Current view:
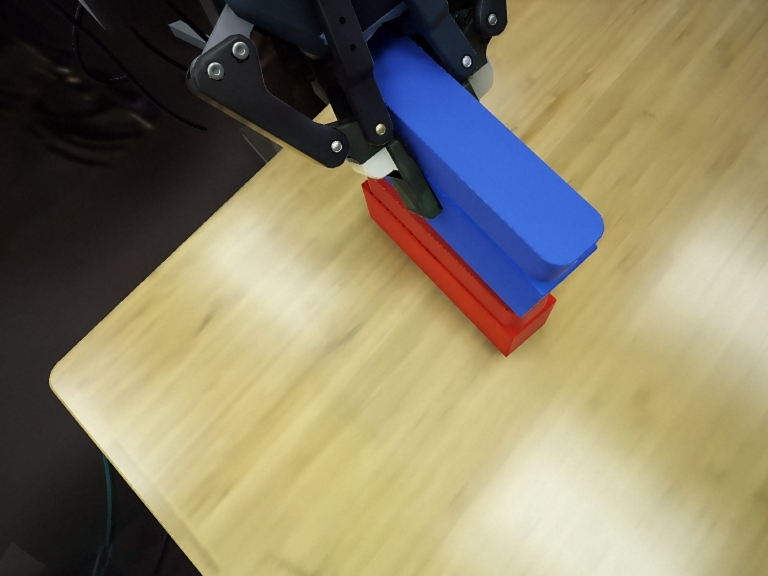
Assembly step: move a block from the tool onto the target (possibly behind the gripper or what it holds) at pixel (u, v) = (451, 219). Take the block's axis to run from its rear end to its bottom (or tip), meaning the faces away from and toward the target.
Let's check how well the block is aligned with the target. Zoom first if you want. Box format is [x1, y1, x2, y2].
[280, 50, 630, 400]
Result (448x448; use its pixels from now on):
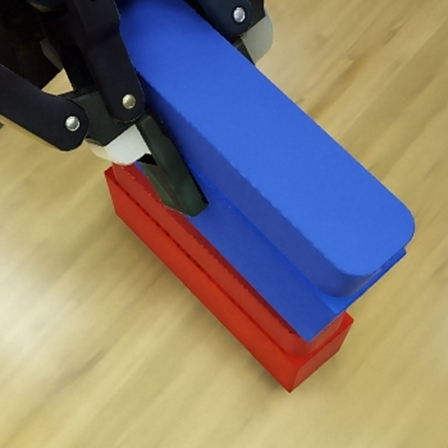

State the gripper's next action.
Swing the block's rear end 6° to the left and 6° away from the viewer, pivoting on its bottom. Then slide it straight on.
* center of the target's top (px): (219, 216)
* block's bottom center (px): (219, 195)
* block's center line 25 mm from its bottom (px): (226, 163)
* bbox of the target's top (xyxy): [99, 107, 360, 348]
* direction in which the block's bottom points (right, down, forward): [0.02, 0.28, 0.96]
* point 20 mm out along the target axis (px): (219, 189)
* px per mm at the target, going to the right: 2.5
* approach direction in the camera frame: [0.12, 0.38, 0.92]
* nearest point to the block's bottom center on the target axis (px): (219, 195)
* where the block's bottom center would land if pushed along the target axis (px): (219, 216)
